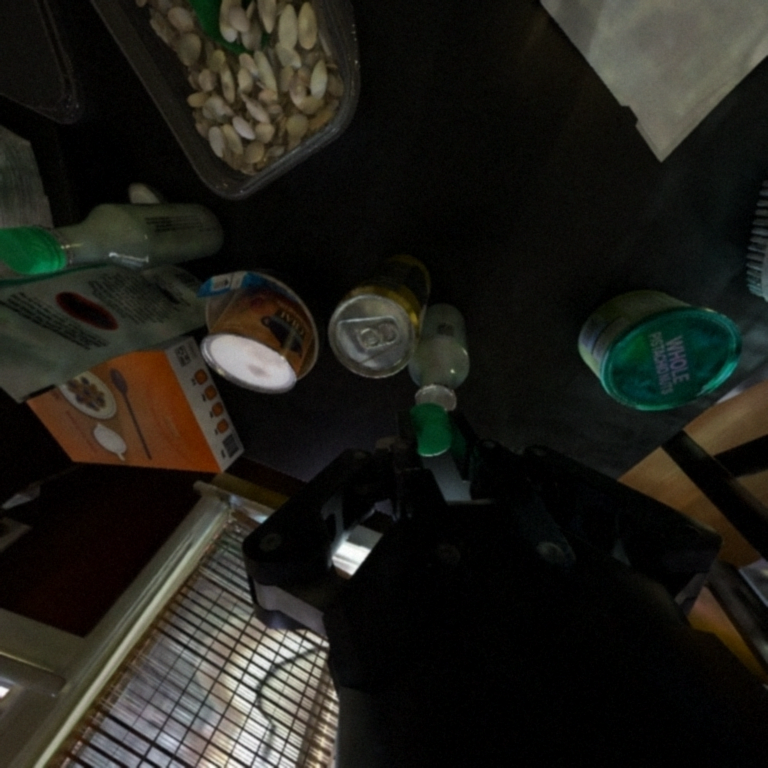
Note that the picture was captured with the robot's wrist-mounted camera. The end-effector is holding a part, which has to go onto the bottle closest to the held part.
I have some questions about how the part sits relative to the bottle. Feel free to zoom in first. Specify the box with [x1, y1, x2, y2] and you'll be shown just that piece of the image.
[390, 360, 490, 460]
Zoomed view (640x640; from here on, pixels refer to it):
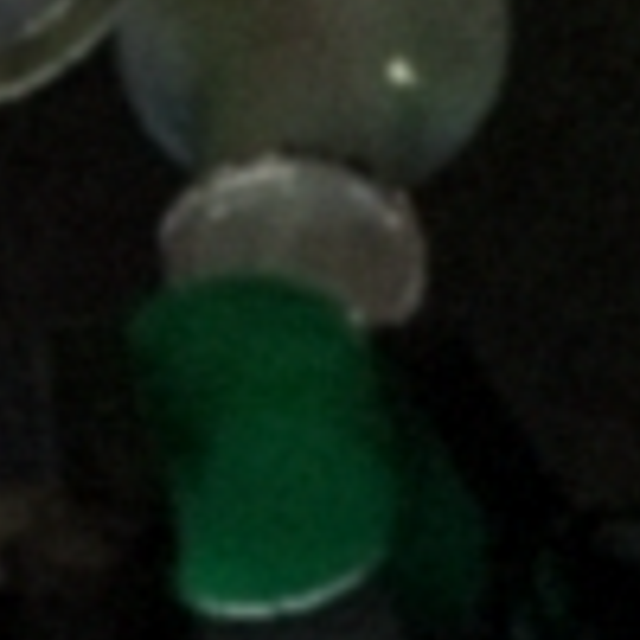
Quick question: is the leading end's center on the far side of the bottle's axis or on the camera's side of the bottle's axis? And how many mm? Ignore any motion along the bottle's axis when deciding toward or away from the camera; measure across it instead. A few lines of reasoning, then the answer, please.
Leading end at (233,377), bottle at (283,361)
Gap along the axis ≈ 4.4 mm
Pushed straight on, it lands at (236,349)
Its miss has a component of 6.8 px towards the camera
Scale that way ≈ 8.45 px/mm
Offset = 6.8 / 8.45 = 0.8 mm
So: camera's side, 0.8 mm
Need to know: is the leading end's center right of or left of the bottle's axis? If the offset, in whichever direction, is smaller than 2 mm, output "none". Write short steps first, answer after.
Leading end at (233,377), bottle at (283,361)
Gap along the axis ≈ 4.4 mm
Pushed straight on, it lands at (236,349)
Its miss has a component of 48.4 px left
Scale that way ≈ 10.66 px/mm
Offset = 48.4 / 10.66 = 4.5 mm
So: left
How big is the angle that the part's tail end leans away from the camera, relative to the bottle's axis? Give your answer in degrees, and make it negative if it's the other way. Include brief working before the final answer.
Leading end at (233,377)
10 mm back along its center line: (249,450)
If it were straight, that would be at (225,446)
The difference has a component of 3.3 px away from the camera
At about 8.75 px/mm, that's 3.3 / 8.75 = 0.4 mm
Its tail end leans asin(0.4 / 10) = 2° that way, so its leading end points towards the camera
So: 2
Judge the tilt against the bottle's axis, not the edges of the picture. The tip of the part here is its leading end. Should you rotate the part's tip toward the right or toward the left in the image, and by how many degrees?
Toward the right, 12°
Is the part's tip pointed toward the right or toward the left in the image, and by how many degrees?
Toward the left, 12°
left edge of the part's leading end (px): (99,381)
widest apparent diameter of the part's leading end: 270 px
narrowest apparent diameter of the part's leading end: 203 px
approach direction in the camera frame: [0.19, -0.51, 0.84]
